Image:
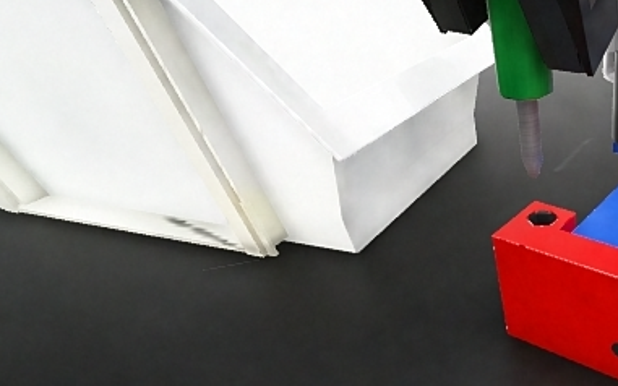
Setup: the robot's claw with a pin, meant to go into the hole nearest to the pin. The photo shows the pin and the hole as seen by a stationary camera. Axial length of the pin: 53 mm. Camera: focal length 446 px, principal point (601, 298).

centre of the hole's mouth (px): (542, 217)
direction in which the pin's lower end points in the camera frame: [-0.01, 0.75, 0.66]
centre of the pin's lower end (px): (534, 175)
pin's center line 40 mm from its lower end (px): (519, 24)
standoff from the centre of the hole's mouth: 12.9 mm
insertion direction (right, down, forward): [-0.03, 0.74, 0.67]
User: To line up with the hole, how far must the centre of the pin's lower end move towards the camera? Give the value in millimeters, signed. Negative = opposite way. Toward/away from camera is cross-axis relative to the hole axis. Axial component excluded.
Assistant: 3.0
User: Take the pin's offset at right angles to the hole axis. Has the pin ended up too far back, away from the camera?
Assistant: Yes
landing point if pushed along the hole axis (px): (536, 212)
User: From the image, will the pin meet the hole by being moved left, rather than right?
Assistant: No
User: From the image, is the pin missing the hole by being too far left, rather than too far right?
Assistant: Yes
